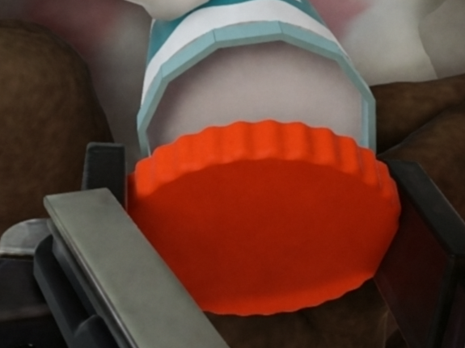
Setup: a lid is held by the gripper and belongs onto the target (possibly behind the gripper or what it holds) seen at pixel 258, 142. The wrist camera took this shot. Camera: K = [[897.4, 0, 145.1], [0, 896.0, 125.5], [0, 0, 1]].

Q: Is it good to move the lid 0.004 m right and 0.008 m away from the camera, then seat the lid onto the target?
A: Not yet. That move goes the wrong way. Swing the lid's back end 6° right and 17° towards the camera, pivoting on its leading end. Move the lid 0.004 m right and 0.008 m towards the camera. Then guide it straight on.
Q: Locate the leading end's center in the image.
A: (253,210)
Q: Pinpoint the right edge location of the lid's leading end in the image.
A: (396,191)
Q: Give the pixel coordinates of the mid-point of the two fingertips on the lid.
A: (248,191)
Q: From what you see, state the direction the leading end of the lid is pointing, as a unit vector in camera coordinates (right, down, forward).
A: [0.00, -0.75, 0.66]
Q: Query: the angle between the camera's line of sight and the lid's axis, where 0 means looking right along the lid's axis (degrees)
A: 54°
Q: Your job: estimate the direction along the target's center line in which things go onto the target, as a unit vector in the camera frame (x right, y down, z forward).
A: [-0.02, -0.51, 0.86]
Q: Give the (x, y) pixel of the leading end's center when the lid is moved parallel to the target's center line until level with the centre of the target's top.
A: (247,181)
